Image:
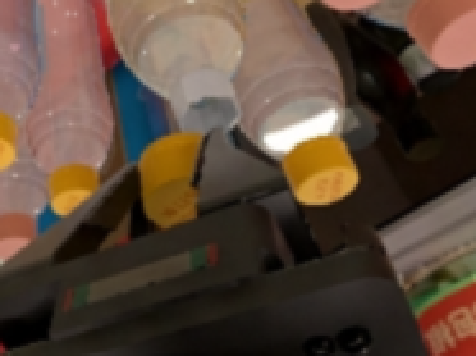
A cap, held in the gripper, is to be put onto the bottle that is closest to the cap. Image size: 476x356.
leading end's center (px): (183,163)
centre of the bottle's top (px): (209,117)
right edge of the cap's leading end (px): (226,153)
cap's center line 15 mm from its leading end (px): (187,197)
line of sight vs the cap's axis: 50 degrees
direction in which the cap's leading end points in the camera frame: [-0.06, -0.70, 0.71]
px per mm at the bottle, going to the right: 2.6
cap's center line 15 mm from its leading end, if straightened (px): (192,197)
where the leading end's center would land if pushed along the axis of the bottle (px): (172,121)

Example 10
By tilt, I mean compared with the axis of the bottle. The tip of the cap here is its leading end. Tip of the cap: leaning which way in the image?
Right

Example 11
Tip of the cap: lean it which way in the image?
Left

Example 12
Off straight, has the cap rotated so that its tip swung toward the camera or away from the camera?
Away from the camera

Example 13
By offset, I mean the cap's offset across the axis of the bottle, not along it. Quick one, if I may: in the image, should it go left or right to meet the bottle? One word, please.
right

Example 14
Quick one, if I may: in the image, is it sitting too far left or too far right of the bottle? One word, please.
left

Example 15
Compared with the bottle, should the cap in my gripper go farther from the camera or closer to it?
It should go farther from the camera.

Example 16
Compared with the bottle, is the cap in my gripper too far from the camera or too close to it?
It's too close to the camera.
